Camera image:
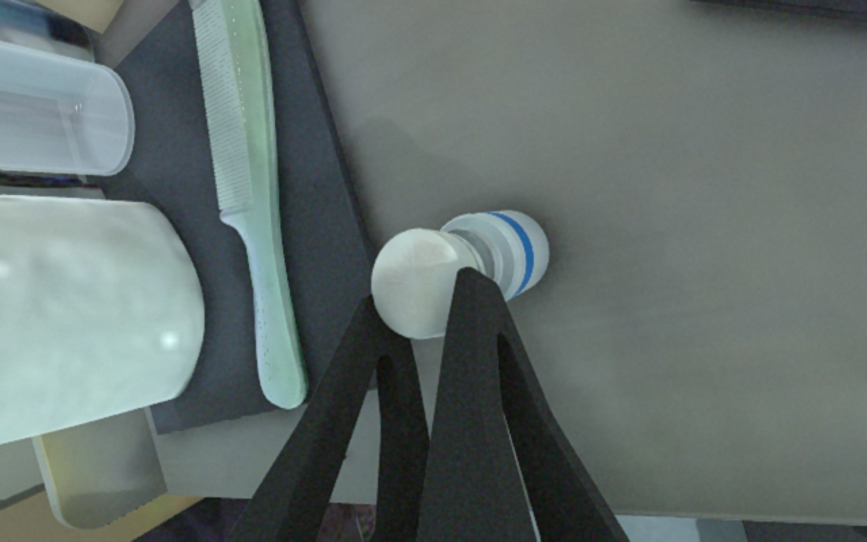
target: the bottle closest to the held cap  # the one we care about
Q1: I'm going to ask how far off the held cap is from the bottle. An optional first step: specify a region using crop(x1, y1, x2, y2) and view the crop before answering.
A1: crop(370, 180, 570, 380)
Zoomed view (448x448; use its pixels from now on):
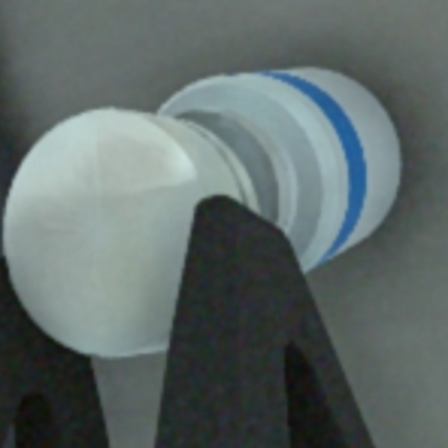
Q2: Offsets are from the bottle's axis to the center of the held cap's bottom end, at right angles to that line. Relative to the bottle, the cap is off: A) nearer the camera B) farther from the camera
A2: B
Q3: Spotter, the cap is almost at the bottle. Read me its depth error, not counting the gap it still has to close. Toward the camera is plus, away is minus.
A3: -3 mm
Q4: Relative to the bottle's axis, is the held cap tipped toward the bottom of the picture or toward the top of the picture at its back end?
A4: up
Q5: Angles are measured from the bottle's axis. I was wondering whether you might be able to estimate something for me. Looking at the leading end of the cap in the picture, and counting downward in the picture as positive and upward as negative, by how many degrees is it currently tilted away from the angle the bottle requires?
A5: +9°
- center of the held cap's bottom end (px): [153, 233]
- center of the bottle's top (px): [200, 195]
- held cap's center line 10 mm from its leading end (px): [109, 232]
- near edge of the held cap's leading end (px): [257, 202]
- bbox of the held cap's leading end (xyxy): [57, 116, 261, 350]
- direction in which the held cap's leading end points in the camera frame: [0.50, 0.03, 0.87]
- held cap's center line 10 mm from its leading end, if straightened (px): [108, 248]
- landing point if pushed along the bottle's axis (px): [187, 221]
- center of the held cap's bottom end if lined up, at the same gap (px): [166, 205]
